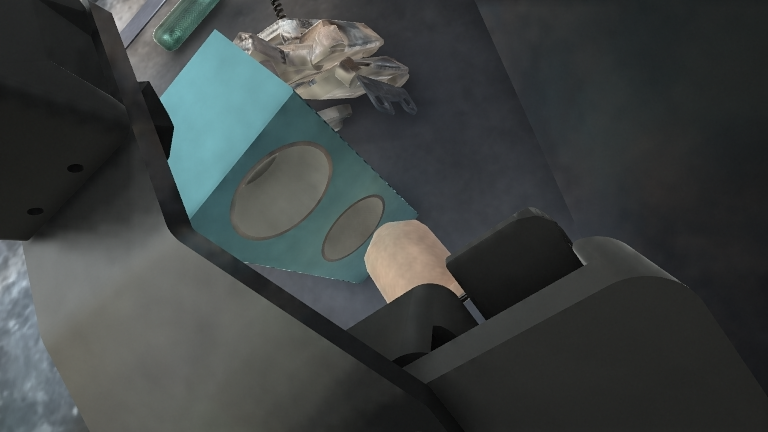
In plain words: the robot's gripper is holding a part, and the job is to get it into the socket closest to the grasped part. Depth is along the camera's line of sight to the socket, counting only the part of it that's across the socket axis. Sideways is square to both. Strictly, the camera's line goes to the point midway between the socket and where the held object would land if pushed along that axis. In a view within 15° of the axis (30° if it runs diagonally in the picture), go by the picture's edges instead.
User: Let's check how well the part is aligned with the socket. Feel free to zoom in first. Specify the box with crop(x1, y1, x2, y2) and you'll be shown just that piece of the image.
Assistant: crop(260, 130, 470, 340)
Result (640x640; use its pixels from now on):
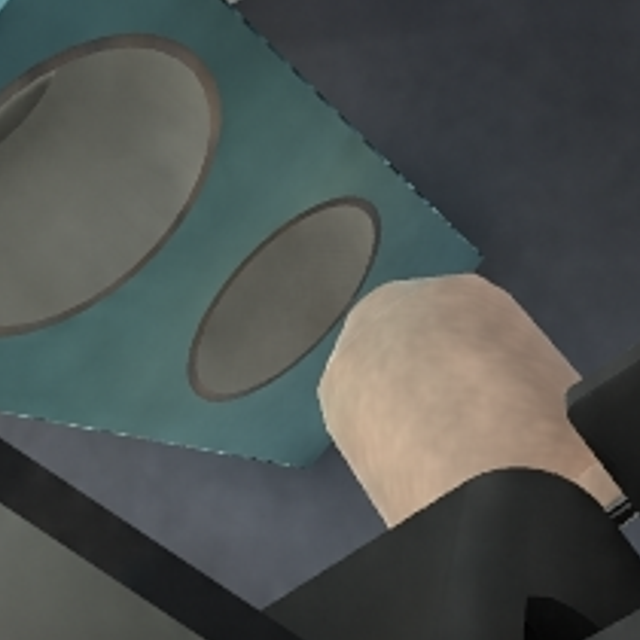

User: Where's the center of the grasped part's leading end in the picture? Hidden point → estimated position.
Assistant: [374, 303]

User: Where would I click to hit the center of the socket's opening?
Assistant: [289, 302]

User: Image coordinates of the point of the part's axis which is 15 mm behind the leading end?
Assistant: [438, 388]

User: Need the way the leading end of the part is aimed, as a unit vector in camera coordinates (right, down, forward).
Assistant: [-0.56, -0.75, 0.35]

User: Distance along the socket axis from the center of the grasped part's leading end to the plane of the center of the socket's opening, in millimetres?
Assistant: 9.6 mm

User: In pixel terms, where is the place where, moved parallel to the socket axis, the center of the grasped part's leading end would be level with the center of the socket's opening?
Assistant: [327, 261]

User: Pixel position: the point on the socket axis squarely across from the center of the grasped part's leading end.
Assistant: [335, 344]

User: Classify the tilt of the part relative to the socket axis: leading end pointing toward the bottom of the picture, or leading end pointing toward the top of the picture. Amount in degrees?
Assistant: 12° up

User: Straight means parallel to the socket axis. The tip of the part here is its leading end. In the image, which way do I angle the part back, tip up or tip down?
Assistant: Tip down

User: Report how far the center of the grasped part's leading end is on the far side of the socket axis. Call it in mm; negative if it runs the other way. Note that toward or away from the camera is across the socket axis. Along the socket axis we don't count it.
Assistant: 0.5
